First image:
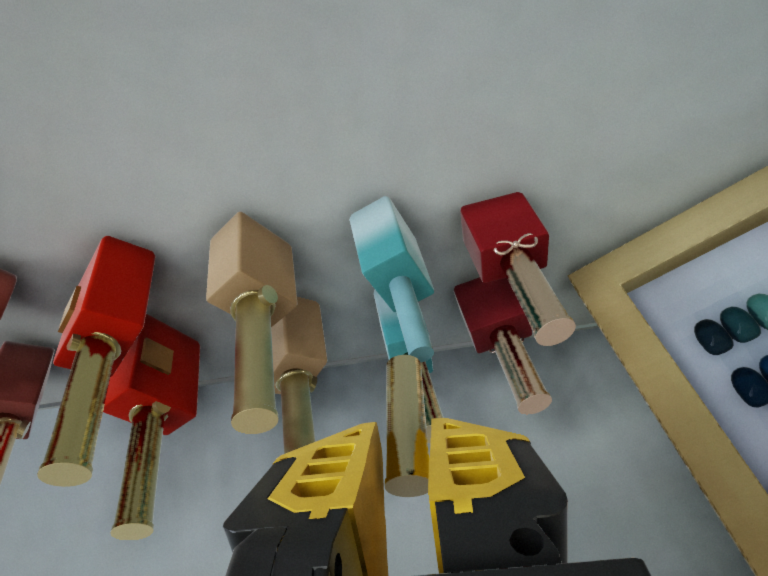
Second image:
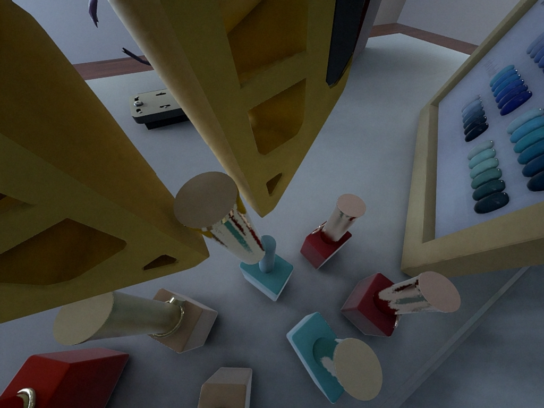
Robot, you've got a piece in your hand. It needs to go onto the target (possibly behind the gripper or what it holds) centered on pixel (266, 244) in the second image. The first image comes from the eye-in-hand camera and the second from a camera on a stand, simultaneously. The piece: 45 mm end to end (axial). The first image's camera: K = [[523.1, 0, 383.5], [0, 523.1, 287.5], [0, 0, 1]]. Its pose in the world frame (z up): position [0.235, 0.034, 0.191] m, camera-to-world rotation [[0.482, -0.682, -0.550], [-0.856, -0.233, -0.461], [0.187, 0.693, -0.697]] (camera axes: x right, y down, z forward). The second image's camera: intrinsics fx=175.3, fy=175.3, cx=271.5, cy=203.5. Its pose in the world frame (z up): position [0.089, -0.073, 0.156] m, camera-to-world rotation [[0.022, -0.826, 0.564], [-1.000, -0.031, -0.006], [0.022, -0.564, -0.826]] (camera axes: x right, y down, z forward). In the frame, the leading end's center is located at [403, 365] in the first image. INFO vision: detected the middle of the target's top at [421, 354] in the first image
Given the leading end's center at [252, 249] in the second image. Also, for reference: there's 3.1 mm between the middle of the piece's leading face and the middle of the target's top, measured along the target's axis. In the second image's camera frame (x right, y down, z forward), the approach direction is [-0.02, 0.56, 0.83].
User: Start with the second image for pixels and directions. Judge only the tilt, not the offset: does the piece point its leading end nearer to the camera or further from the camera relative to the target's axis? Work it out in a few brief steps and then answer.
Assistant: Leading end at [252, 249]
30 mm back along its center line: [228, 223]
If it were straight, that would be at [244, 215]
The difference has a component of 5.4 px nearer to the camera
At about 2.92 px/mm, that's 5.4 / 2.92 = 1.8 mm
Its rear end leans asin(1.8 / 30) = 3° that way, so its leading end points further from the camera
Answer: further
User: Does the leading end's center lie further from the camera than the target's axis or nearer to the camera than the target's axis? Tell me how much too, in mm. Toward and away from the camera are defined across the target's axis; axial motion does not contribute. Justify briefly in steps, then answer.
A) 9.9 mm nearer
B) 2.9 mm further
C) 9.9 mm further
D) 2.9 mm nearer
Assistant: The second image: leading end at [252, 249], target at [266, 244]
The first image: leading end at [403, 365], target at [421, 354]
Let g be the gap along the axis, d the offset away from the second image's camera, and s the offset to the right in the second image
s ≈ -6.7 mm
In the second image it looks -2.3 mm out along the axis: 0.36 g + 0.93 d + 0.1 s = -2.3
In the first image it looks 1.8 mm out along the axis: 0.81 g - 0.49 d + 0.32 s = 1.8
Solving: g = 3.1 mm, d = -2.9 mm
Answer: D
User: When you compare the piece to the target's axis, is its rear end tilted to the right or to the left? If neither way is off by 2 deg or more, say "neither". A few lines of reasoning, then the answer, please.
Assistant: Leading end at [252, 249]
30 mm back along its center line: [228, 223]
If it were straight, that would be at [244, 215]
The difference has a component of 17.0 px to the left
At about 3.41 px/mm, that's 17.0 / 3.41 = 5.0 mm
Its rear end leans asin(5.0 / 30) = 10° that way, so its leading end points to the right
Answer: left
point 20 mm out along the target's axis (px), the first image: [435, 400]
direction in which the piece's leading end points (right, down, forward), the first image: [-0.01, -0.71, 0.71]
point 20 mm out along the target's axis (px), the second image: [266, 224]
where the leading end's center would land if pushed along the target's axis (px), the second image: [252, 252]
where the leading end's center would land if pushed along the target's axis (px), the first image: [401, 358]
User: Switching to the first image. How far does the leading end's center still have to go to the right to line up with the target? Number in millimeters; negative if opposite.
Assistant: 7.3
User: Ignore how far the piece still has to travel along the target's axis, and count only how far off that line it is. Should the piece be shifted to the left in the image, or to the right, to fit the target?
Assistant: It should be shifted to the right.
